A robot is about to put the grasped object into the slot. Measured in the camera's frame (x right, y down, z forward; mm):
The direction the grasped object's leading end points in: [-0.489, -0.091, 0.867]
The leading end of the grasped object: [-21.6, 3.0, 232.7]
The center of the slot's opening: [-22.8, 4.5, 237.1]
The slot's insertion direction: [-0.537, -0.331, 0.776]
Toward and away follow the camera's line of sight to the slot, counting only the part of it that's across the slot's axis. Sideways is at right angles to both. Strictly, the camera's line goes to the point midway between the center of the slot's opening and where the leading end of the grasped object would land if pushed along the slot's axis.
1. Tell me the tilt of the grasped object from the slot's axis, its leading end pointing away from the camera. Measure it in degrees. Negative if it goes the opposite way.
+12
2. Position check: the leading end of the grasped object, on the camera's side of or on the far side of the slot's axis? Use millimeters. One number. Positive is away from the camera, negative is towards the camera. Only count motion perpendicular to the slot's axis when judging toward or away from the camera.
-2.8
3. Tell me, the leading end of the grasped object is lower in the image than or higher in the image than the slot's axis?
Higher
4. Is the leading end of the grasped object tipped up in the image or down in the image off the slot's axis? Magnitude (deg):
9° down
